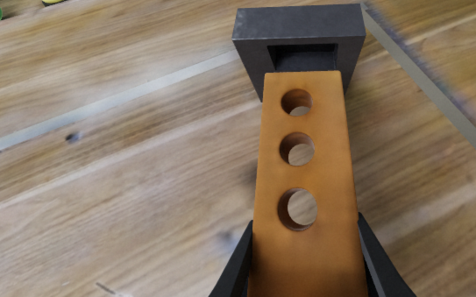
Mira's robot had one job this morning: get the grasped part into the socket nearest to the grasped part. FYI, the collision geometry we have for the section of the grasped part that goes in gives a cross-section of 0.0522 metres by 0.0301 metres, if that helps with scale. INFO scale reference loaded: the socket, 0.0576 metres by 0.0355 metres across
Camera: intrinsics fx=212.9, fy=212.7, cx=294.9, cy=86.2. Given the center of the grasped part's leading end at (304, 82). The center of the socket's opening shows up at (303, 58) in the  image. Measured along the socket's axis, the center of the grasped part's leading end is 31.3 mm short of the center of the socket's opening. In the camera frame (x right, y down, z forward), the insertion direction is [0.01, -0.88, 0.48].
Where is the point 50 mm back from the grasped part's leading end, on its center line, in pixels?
(305, 153)
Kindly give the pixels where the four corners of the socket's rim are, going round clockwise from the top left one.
(266, 45), (341, 43), (335, 68), (273, 70)
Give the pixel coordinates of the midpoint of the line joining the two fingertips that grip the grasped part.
(305, 222)
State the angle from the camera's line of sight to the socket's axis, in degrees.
53°
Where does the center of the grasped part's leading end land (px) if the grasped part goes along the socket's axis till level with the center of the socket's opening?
(303, 47)
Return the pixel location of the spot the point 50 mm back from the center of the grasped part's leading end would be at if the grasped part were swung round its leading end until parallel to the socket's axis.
(305, 153)
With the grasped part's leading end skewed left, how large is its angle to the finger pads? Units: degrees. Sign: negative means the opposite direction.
-4
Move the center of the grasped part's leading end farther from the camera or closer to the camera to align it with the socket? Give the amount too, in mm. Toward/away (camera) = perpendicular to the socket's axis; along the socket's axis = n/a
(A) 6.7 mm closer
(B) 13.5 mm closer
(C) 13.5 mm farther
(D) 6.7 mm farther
C
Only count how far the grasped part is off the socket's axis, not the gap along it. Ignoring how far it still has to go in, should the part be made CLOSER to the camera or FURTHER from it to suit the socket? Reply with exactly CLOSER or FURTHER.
FURTHER
